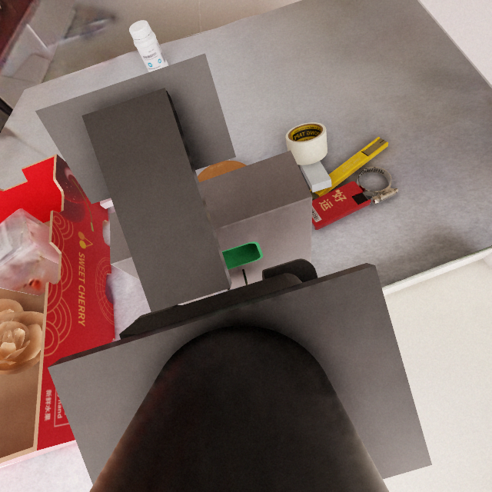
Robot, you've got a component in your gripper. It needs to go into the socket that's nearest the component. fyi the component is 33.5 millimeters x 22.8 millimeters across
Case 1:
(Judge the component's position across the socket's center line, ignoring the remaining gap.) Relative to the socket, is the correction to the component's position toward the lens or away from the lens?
Toward the lens
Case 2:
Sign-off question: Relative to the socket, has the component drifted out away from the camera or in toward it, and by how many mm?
Out away from the camera, 21.5 mm
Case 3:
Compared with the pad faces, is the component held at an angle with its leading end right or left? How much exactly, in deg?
Right, 1 degree
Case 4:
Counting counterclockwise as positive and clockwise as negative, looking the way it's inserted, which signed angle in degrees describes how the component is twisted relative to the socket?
-8°
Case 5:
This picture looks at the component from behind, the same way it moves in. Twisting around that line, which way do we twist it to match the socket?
Counterclockwise.
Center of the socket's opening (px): (231, 259)
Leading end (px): (234, 272)
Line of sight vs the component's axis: 67 degrees
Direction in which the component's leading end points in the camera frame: [-0.23, -0.85, 0.47]
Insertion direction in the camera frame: [-0.24, -0.85, 0.47]
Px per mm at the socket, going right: 1.5
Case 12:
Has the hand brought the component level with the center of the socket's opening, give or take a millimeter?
Yes
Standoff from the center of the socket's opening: 0.7 mm
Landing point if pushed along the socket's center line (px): (234, 271)
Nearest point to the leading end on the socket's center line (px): (231, 260)
